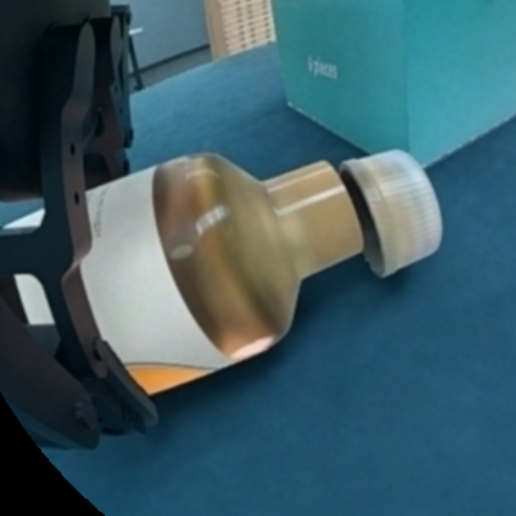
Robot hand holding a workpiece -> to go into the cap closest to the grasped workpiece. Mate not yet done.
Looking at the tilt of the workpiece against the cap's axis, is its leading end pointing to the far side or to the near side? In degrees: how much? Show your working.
Leading end at (339, 207)
50 mm back along its center line: (203, 260)
If it were straight, that would be at (202, 249)
The difference has a component of 2.9 px to the near side
At about 0.77 px/mm, that's 2.9 / 0.77 = 3.8 mm
Its back end leans asin(3.8 / 50) = 4° that way, so its leading end points to the far side
Answer: far side, 4°
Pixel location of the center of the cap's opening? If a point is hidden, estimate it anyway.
(359, 220)
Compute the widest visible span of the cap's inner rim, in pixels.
109 px
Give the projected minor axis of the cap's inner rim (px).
23 px
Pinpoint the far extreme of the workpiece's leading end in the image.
(329, 211)
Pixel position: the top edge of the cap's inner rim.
(341, 168)
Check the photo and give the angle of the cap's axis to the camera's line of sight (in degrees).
78°
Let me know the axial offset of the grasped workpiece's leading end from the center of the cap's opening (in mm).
4.6 mm
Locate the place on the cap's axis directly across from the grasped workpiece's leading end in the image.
(346, 225)
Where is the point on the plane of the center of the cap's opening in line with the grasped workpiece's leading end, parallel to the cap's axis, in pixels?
(351, 203)
